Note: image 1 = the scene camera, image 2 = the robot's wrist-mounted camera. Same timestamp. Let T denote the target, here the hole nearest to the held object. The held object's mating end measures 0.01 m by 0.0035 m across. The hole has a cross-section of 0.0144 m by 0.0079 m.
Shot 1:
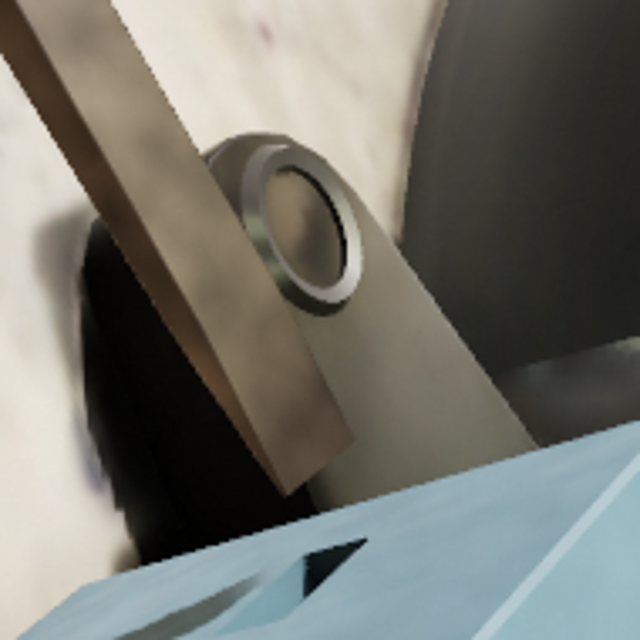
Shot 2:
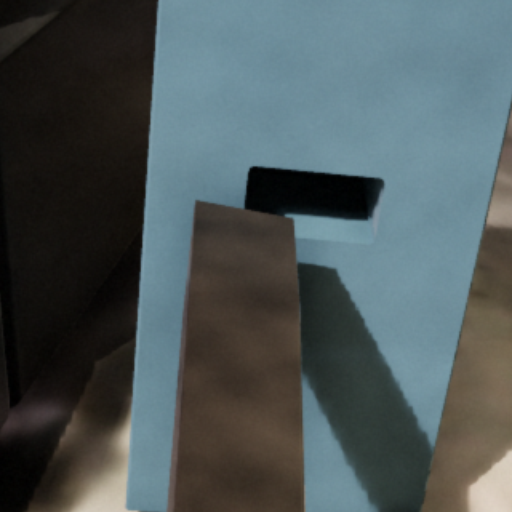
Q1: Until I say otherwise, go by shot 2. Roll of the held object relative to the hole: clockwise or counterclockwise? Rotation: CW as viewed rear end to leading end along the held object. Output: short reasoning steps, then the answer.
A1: Across its leading end, its midline runs from [195, 202] to [292, 220]
Matched to the hole, that would run from [194, 207] to [293, 216]
So it's rolled about 6° clockwise
Answer: Clockwise
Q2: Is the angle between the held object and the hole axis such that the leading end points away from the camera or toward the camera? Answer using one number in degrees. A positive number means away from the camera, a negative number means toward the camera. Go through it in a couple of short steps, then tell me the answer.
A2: If it were straight, the held object would be seen about 27° from end-on
It's seen about 32° from end-on
Its rear end leans 32 - 27 = 5° away from the camera, so its leading end points toward the camera
Answer: -5
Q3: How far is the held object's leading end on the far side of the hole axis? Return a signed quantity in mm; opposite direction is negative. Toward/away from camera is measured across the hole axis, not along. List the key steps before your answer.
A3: Shot 2: leading end at [244, 211], hole at [312, 206]
Shot 1: leading end at [320, 468], hole at [293, 585]
Let g be the gap along the axis, d the offset away from shot 2's camera, and s the offset to the right in shot 2
s ≈ -7.0 mm
In shot 2 it looks -0.1 mm out along the axis: 0.45 g + 0.89 d + 0.05 s = -0.1
In shot 1 it looks 7.7 mm out along the axis: 0.97 g + 0.14 d - 0.21 s = 7.7
Solving: g = 6.9 mm, d = -3.2 mm
Answer: -3.2
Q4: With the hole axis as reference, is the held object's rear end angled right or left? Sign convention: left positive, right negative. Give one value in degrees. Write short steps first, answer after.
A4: Leading end at [244, 211]
30 mm back along its center line: [238, 409]
If it were straight, that would be at [241, 385]
The difference has a component of 4.5 px left
At about 12.66 px/mm, that's 4.5 / 12.66 = 0.4 mm
Its rear end leans asin(0.4 / 30) = 1° that way, so its leading end points right
Answer: +1
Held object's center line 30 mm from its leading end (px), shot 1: [134, 157]
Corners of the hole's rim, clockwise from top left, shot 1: [212, 636], [303, 554], [372, 535], [283, 620]
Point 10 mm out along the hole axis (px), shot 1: [238, 481]
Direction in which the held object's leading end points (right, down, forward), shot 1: [0.53, 0.84, 0.14]
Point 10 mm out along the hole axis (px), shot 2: [316, 251]
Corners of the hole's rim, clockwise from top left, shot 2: [248, 165], [385, 178], [374, 244], [241, 232]
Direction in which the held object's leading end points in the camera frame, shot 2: [0.00, -0.57, 0.82]
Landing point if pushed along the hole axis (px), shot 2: [244, 181]
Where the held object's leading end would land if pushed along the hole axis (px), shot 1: [357, 539]
